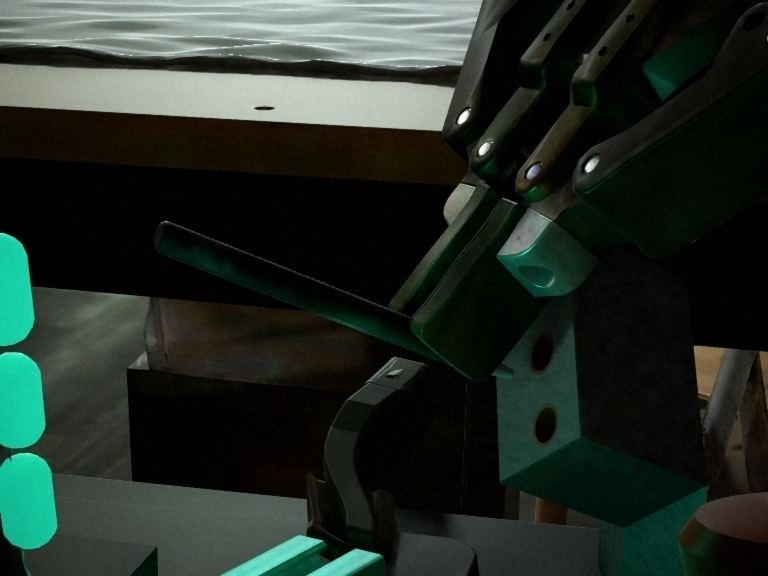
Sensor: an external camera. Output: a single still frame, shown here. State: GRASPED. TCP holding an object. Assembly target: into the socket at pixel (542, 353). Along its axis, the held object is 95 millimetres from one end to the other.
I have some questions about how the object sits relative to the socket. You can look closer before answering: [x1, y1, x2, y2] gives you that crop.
[450, 290, 620, 460]
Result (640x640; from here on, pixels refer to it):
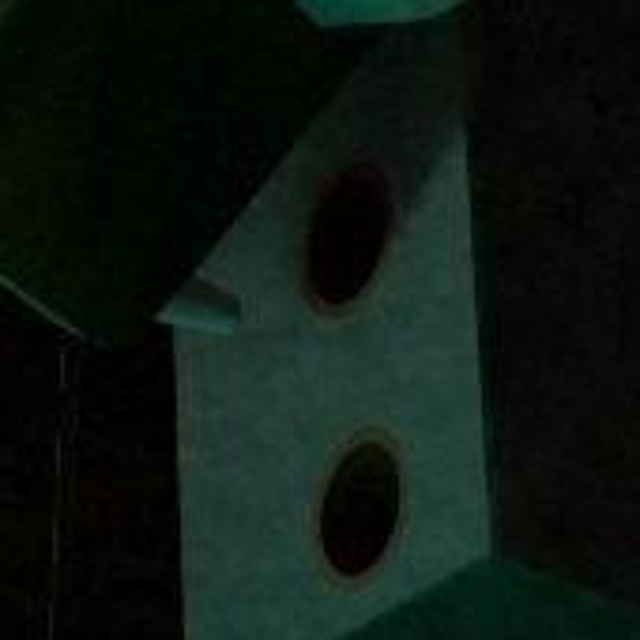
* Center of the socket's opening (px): (346, 239)
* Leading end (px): (233, 314)
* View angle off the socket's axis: 55°
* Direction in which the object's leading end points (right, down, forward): [0.81, 0.32, 0.49]
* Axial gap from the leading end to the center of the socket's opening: 6 mm
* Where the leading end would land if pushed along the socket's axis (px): (308, 344)

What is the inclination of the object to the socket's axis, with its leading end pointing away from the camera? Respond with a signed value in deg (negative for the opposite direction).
-1

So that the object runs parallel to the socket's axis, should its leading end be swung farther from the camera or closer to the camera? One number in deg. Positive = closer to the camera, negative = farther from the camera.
-1

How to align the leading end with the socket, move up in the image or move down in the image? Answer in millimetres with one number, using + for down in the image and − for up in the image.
-7

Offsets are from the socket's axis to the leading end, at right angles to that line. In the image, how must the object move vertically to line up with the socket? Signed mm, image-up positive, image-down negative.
+7 mm
